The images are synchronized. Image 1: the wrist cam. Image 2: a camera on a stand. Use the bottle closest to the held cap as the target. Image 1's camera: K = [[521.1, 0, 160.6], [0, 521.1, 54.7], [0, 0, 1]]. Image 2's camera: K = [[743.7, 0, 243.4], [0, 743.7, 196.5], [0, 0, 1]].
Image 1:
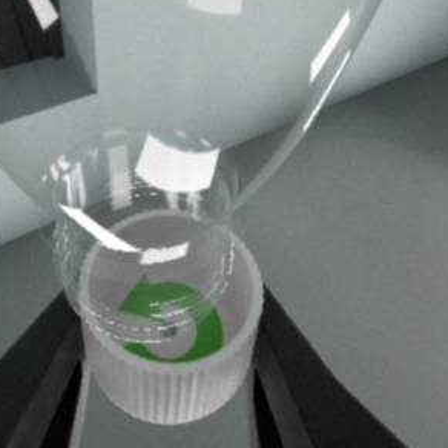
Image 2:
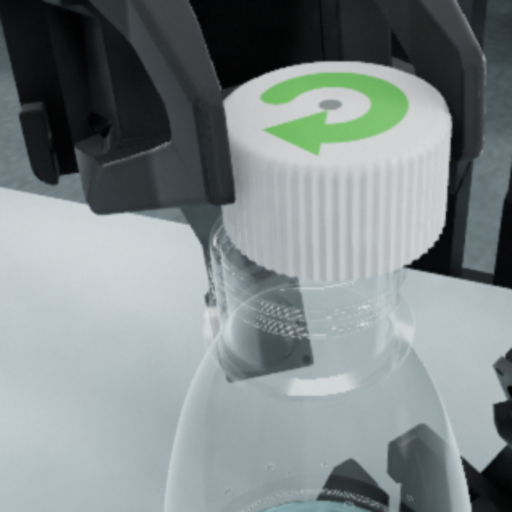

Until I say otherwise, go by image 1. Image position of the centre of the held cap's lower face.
[170, 279]
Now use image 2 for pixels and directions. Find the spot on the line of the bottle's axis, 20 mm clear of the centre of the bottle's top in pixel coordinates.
[299, 104]
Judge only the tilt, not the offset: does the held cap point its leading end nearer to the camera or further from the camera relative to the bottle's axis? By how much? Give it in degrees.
Further, 1.4 degrees
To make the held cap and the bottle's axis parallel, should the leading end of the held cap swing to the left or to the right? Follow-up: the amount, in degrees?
Left, 0.5 degrees
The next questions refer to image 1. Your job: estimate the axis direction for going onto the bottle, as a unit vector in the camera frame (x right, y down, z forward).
[0.00, -0.87, -0.50]
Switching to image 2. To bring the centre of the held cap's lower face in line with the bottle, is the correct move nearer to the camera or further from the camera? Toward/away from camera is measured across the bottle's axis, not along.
Nearer
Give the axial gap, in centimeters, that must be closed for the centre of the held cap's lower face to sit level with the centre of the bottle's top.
0.20 cm
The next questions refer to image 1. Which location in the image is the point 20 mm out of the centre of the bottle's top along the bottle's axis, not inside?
[145, 335]
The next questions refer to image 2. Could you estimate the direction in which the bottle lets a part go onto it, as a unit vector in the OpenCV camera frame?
[0.07, 0.84, 0.53]
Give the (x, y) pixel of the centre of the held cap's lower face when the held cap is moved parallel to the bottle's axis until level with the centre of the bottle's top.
[332, 222]
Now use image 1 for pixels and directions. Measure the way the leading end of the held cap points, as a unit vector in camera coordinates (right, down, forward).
[0.02, -0.85, -0.52]
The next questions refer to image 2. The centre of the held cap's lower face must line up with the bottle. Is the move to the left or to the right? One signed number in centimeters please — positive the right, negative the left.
-0.41
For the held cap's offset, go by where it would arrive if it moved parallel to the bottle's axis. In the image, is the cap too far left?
No
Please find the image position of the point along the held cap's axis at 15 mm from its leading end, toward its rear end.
[330, 118]
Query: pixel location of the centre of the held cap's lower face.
[332, 210]
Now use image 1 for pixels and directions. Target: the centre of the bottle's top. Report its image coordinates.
[144, 266]
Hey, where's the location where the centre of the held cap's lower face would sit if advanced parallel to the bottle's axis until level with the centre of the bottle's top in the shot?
[170, 271]
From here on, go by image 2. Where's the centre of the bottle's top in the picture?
[304, 230]
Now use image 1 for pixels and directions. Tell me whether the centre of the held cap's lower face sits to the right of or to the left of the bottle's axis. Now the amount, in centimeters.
Right, 0.45 cm
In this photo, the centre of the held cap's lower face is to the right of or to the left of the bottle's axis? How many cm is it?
Right, 0.45 cm
